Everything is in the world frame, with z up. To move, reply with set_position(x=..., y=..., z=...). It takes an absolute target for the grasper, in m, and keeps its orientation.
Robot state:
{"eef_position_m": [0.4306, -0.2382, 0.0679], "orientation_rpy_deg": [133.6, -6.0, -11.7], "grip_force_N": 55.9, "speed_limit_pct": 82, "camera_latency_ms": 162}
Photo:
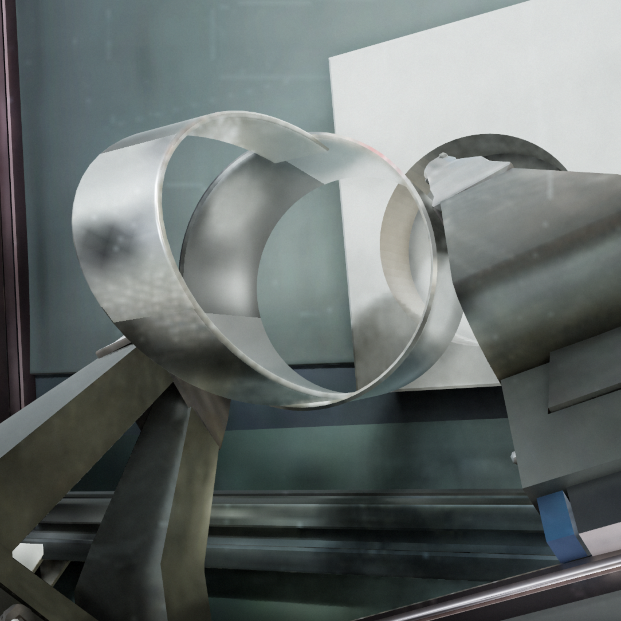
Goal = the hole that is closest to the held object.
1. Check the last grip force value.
55.9 N
